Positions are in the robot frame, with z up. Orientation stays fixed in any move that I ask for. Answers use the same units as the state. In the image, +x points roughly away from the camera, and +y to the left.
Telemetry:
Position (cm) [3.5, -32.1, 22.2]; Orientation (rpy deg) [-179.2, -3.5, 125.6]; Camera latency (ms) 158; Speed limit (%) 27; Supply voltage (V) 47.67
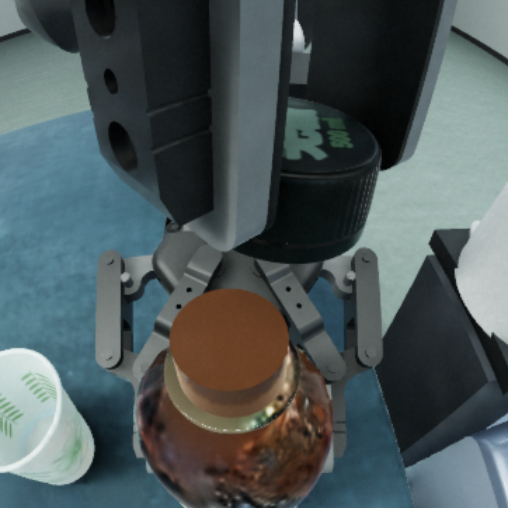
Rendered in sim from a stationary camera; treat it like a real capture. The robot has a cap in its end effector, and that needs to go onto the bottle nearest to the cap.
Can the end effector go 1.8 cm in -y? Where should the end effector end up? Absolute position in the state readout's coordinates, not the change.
[3.5, -33.9, 22.2]
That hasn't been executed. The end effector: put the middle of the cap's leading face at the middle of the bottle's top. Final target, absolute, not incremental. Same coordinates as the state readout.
[2.3, -31.0, 19.8]
